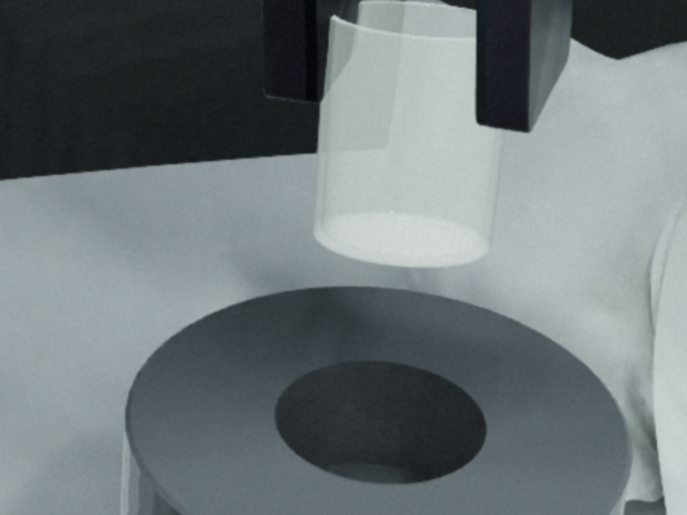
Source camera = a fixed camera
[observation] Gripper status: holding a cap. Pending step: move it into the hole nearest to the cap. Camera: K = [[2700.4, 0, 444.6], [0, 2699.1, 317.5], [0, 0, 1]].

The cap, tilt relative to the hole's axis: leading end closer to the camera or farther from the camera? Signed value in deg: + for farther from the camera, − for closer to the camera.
-16
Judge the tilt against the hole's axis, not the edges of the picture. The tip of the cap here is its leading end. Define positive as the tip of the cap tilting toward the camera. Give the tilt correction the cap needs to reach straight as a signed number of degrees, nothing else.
-16
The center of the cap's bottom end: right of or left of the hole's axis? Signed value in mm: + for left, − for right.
-0.2
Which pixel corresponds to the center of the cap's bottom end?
(401, 244)
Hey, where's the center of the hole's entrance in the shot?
(380, 420)
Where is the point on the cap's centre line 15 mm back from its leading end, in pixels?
(411, 128)
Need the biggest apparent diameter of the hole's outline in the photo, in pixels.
212
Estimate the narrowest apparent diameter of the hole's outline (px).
121
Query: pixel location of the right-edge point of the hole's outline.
(486, 431)
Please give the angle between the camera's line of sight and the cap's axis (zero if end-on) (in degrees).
75
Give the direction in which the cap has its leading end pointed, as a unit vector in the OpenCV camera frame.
[-0.09, 0.95, 0.29]
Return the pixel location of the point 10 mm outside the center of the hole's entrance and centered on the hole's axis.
(387, 357)
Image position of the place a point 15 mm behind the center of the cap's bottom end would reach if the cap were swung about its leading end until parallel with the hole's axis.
(412, 141)
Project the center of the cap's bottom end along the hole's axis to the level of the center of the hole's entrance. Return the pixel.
(382, 420)
